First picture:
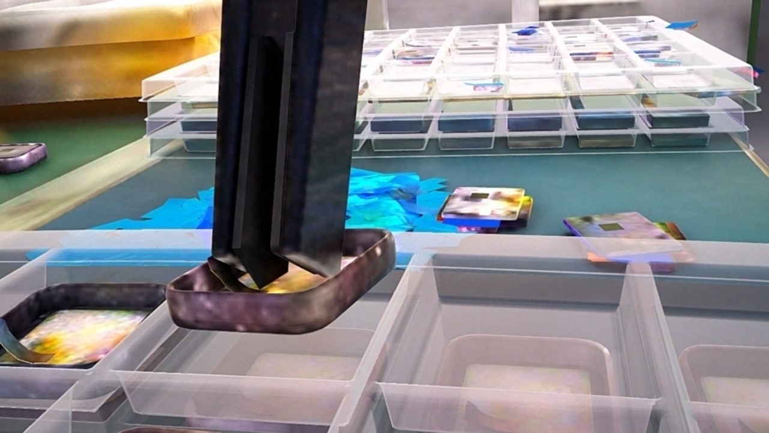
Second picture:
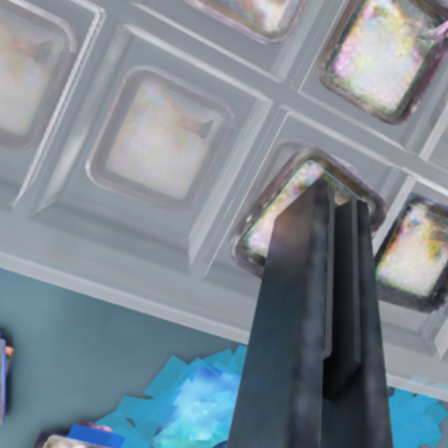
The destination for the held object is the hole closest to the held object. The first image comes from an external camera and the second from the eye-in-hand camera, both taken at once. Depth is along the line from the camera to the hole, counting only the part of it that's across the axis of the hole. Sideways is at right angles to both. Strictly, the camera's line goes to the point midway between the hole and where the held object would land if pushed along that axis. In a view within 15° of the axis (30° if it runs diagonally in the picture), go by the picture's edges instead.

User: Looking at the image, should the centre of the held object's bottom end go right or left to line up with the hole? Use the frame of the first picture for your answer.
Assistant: left
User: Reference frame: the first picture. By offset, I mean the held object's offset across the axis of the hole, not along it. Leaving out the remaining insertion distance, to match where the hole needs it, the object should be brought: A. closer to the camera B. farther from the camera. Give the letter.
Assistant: B
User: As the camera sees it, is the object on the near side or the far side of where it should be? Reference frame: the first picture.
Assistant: the near side
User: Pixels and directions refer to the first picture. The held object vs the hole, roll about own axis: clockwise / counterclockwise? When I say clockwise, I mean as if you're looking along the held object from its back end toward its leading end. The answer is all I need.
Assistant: clockwise
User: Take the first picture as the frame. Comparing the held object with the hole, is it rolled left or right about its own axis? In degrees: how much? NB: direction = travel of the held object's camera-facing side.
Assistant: 11 degrees left
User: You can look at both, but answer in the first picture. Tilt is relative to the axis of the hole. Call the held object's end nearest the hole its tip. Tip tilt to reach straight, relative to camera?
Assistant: 5° away from the camera.
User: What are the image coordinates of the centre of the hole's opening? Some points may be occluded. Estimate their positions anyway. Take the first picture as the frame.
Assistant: (282, 303)
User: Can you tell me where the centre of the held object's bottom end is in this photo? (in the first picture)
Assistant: (290, 294)
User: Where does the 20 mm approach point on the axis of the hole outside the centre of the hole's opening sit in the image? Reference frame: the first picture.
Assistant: (274, 222)
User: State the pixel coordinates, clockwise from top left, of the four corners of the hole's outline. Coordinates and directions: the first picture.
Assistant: (110, 368), (237, 249), (412, 254), (350, 384)
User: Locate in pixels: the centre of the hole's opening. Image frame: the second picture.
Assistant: (309, 223)
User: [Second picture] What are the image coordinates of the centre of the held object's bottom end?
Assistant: (305, 220)
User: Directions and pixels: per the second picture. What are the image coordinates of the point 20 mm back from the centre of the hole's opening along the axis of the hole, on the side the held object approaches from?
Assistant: (322, 245)
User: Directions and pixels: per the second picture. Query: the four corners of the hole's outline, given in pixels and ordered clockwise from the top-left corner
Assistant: (290, 106), (409, 170), (325, 322), (202, 279)
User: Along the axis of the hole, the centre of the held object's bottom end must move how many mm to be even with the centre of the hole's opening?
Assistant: 3 mm
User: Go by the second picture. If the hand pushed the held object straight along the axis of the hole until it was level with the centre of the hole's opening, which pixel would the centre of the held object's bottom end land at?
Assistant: (304, 217)
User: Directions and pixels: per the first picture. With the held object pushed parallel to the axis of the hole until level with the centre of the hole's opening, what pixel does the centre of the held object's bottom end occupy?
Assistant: (292, 306)
